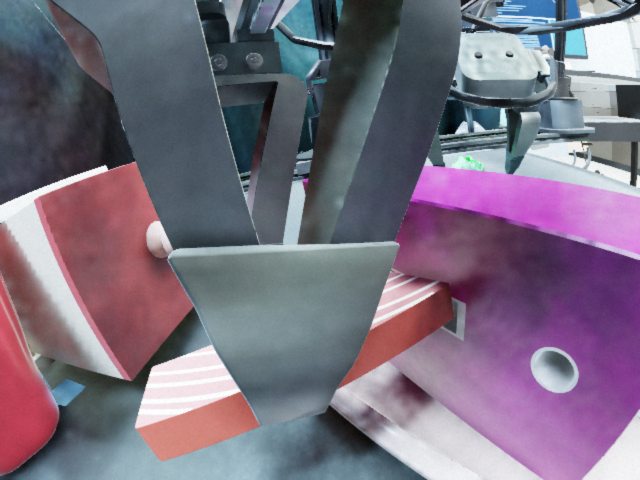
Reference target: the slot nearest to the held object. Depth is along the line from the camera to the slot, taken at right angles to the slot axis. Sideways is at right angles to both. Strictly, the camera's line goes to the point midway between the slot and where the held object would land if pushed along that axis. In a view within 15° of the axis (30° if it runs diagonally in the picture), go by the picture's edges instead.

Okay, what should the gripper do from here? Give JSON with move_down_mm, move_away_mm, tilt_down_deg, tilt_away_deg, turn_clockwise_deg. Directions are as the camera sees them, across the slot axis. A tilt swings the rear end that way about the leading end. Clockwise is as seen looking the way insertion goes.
{"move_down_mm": 2.0, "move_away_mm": 1.5, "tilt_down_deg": 1, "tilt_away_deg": -1, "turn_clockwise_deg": 13}

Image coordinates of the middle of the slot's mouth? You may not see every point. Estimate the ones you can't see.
(418, 298)

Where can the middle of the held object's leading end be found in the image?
(417, 290)

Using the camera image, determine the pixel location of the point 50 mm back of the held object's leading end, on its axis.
(241, 376)

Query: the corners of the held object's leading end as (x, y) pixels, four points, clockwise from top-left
(385, 269), (450, 282), (456, 316), (392, 296)

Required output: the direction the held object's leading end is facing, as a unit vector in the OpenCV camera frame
[0.88, -0.33, 0.35]

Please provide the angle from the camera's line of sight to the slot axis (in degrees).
57 deg

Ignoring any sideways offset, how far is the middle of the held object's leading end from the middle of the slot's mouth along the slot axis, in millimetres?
0 mm

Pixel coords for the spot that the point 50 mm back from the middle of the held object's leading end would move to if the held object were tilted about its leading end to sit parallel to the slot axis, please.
(243, 380)

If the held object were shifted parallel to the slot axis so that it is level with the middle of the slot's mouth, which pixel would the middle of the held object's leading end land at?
(417, 290)

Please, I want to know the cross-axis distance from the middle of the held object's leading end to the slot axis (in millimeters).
3 mm
